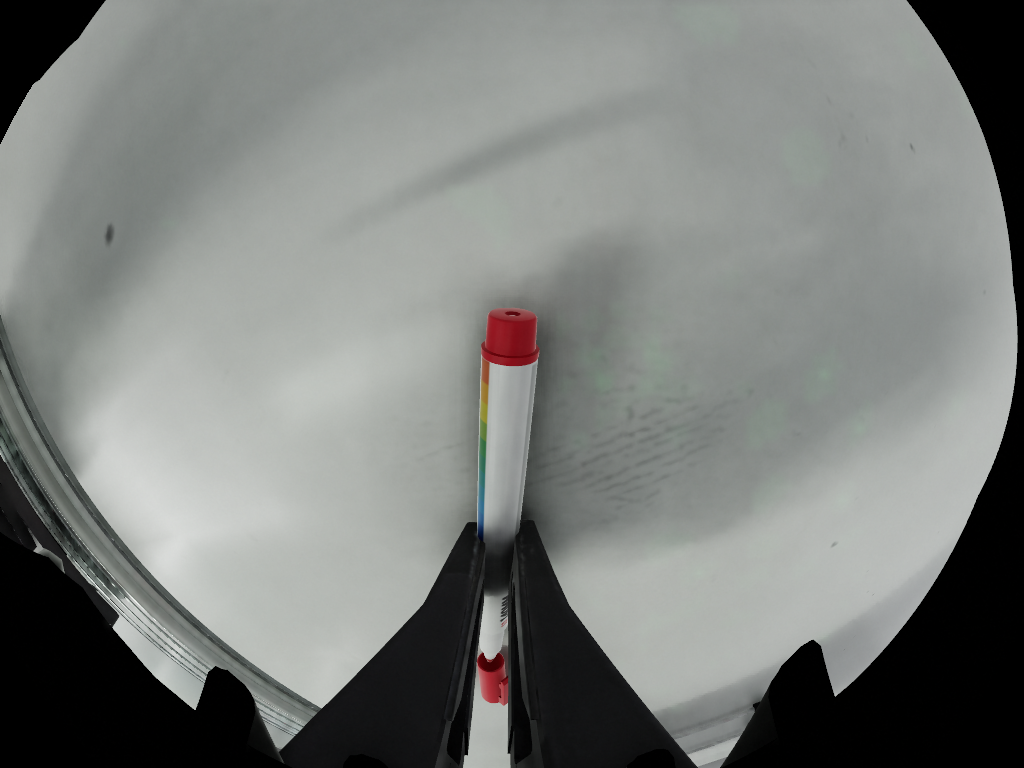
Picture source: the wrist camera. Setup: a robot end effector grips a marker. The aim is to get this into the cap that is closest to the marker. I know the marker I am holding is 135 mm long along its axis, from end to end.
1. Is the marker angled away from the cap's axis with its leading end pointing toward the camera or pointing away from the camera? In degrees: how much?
2° away

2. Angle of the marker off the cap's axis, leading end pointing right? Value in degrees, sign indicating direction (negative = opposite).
-3

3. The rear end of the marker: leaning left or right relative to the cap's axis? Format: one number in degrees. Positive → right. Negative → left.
3

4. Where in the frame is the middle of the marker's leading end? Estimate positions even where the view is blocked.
(489, 660)

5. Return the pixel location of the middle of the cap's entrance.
(490, 661)

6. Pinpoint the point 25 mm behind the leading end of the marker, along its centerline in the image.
(491, 634)

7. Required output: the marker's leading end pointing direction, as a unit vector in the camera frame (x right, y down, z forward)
[-0.06, 0.89, 0.45]

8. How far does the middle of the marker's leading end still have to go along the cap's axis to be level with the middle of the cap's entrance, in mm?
1 mm

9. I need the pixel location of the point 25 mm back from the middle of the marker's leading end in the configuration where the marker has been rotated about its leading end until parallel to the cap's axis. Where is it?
(486, 632)
